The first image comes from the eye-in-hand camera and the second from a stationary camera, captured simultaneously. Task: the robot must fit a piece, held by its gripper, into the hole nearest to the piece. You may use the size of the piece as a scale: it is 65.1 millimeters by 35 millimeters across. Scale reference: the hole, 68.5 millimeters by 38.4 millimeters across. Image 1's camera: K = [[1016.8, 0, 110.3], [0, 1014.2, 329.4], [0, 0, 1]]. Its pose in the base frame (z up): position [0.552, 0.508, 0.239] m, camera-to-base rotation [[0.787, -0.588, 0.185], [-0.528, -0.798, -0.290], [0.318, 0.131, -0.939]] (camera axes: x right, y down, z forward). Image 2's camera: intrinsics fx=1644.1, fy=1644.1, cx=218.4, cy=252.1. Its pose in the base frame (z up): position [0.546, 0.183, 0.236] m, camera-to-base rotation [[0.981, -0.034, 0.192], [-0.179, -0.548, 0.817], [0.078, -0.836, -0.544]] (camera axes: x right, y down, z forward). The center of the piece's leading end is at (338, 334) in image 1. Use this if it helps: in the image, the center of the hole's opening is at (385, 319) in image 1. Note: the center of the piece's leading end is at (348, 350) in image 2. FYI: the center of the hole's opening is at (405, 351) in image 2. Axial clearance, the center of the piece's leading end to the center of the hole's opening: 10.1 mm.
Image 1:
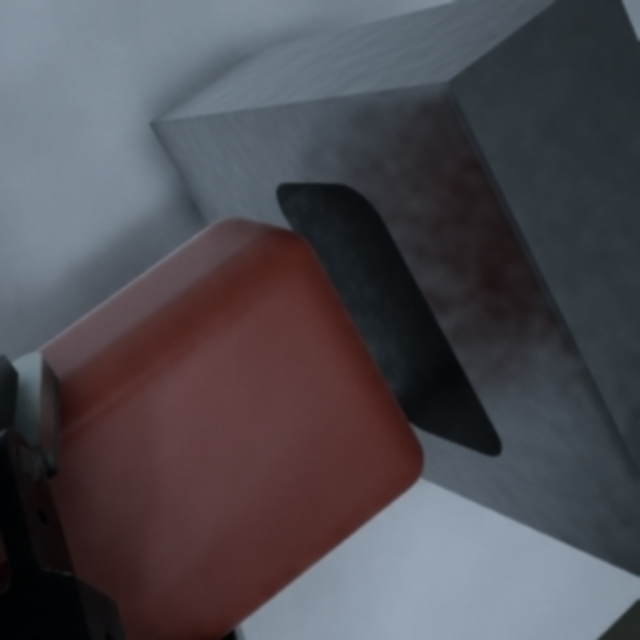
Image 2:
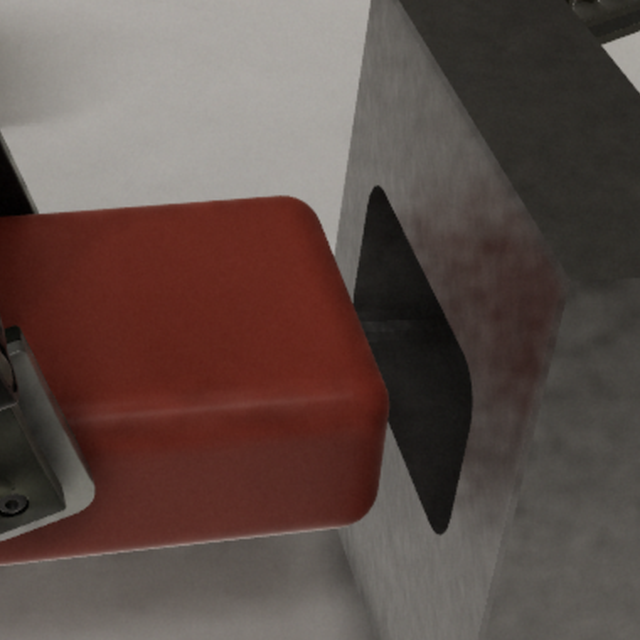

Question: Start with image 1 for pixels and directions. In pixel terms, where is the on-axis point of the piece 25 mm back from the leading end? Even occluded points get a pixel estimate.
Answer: (245, 405)
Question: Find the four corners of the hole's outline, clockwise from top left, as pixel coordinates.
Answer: (265, 182), (363, 183), (514, 466), (402, 423)
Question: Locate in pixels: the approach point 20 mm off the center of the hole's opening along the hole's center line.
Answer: (314, 375)
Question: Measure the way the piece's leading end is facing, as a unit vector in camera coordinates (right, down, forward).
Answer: [0.80, -0.59, 0.13]
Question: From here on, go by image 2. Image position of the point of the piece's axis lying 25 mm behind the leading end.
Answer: (217, 362)
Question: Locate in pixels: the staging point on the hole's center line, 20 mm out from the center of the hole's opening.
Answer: (301, 356)
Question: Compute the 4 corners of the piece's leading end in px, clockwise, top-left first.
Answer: (318, 200), (397, 397), (381, 514), (308, 311)
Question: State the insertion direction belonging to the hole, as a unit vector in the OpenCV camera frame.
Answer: [0.98, -0.03, 0.19]
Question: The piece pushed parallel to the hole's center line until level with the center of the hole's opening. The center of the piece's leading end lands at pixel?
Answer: (400, 347)
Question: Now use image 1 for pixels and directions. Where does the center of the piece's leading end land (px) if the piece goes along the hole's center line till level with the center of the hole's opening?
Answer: (374, 305)
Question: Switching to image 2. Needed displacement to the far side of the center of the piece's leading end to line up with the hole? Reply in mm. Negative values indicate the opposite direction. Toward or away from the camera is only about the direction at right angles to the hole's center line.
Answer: -4
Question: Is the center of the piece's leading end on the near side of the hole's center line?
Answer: No
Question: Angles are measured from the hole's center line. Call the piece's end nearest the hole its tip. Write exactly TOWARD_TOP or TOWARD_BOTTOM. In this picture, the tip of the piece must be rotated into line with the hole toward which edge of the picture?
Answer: TOWARD_BOTTOM
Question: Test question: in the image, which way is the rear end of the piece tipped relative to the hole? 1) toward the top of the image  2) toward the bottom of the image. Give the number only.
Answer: 2
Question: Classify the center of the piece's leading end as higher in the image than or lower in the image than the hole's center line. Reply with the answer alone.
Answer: Higher
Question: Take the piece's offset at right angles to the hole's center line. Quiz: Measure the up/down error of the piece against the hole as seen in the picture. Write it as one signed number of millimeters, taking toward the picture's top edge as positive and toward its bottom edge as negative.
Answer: +1 mm
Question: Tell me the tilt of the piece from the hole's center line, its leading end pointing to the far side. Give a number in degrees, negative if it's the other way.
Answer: -2
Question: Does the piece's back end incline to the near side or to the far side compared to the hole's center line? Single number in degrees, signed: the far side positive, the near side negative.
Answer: 2
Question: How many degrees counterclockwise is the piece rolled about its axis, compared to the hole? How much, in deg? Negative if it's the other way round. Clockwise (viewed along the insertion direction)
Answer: -3
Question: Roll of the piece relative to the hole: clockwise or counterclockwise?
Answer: Clockwise
